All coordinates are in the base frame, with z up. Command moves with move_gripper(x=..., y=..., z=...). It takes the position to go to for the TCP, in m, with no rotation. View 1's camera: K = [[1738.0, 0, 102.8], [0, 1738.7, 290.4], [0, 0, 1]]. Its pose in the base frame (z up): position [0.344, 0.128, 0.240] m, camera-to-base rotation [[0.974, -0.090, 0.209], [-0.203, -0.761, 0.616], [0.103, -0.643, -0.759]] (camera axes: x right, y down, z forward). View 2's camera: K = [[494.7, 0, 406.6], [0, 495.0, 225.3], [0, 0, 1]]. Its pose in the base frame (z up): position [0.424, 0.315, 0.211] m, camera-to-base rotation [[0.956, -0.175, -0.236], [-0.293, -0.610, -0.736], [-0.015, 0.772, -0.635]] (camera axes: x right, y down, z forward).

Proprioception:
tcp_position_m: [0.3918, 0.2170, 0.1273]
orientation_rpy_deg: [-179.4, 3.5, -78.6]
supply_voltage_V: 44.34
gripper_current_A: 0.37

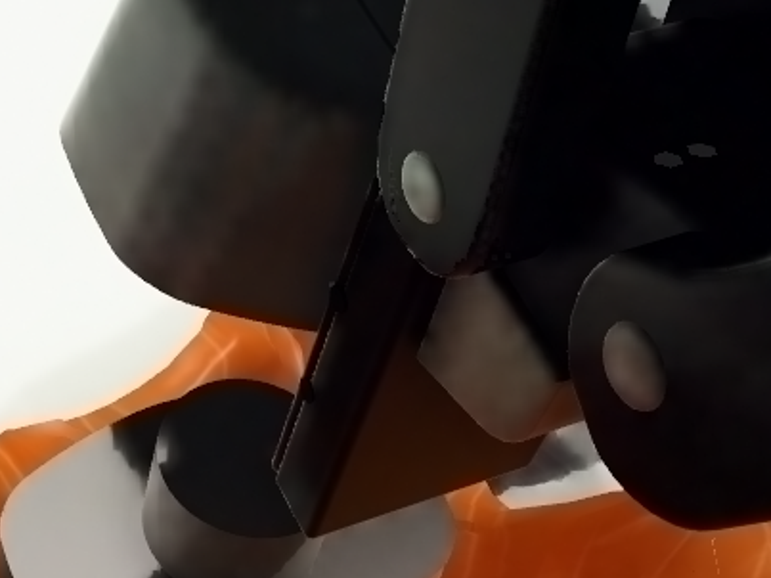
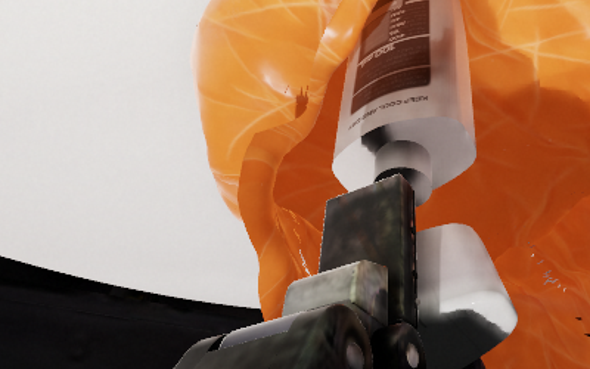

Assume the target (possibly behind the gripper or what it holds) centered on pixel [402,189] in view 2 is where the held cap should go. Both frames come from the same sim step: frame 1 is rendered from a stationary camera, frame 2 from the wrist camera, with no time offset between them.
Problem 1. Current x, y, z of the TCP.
[0.3918, 0.2170, 0.1273]
